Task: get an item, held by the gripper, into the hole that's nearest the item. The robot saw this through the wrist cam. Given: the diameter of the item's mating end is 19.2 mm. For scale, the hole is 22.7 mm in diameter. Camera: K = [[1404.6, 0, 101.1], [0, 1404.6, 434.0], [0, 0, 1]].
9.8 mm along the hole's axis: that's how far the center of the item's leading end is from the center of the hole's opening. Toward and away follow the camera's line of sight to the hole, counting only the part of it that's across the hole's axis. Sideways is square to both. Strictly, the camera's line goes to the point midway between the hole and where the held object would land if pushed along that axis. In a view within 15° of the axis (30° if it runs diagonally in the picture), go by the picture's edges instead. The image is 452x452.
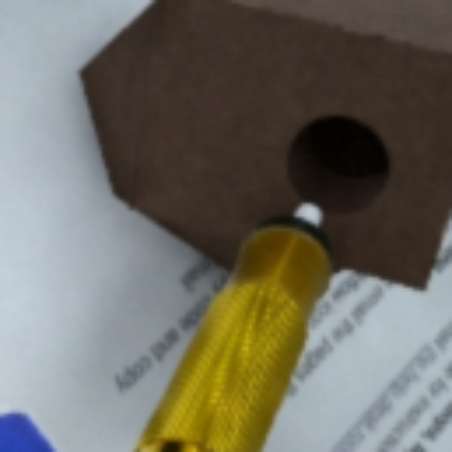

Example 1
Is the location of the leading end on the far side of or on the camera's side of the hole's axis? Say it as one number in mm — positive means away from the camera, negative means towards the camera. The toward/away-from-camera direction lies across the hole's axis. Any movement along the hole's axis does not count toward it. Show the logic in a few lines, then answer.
Leading end at [309, 214], hole at [337, 166]
Gap along the axis ≈ 9.8 mm
Pushed straight in, it lands at [318, 198]
Its miss has a component of 37.0 px away from the camera
Scale that way ≈ 4.26 px/mm
Offset = 37.0 / 4.26 = 8.7 mm
=> 8.7
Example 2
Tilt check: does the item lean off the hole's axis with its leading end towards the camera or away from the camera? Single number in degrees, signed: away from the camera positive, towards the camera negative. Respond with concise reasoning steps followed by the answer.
If it were straight, the item would be seen about 25° from end-on
It's seen about 31° from end-on
Its tail end leans 31 - 25 = 6° away from the camera, so its leading end points towards the camera
=> -6
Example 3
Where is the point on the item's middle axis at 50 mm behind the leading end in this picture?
[251, 338]
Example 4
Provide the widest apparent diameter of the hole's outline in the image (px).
103 px
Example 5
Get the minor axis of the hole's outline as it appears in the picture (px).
98 px
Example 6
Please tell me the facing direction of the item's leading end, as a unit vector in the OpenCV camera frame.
[0.33, -0.59, 0.74]
